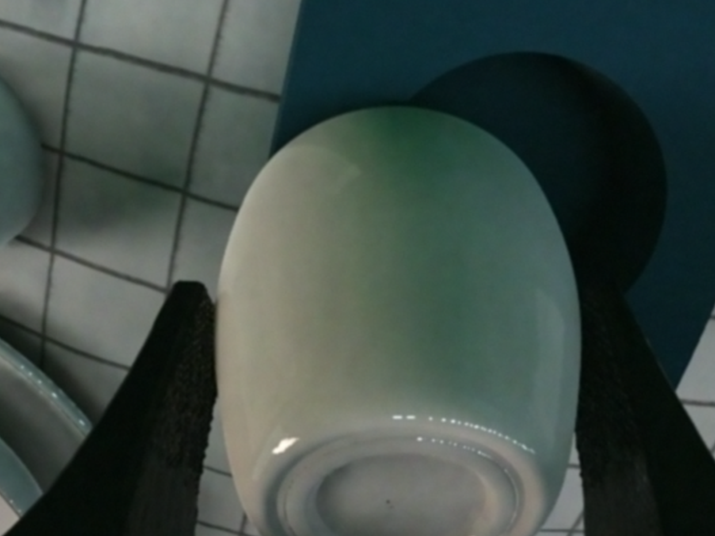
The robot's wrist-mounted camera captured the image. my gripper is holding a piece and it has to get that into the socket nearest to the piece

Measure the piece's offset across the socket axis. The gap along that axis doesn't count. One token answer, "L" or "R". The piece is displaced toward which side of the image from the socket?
L
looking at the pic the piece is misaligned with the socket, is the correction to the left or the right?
to the right
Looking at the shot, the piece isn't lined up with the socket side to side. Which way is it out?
Left
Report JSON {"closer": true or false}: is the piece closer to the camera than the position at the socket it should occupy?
{"closer": false}
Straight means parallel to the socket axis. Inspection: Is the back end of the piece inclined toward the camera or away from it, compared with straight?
The back end is inclined 4° away from the camera.
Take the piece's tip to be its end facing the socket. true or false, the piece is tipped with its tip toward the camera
true
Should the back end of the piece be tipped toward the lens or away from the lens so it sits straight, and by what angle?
Toward the lens, 4°
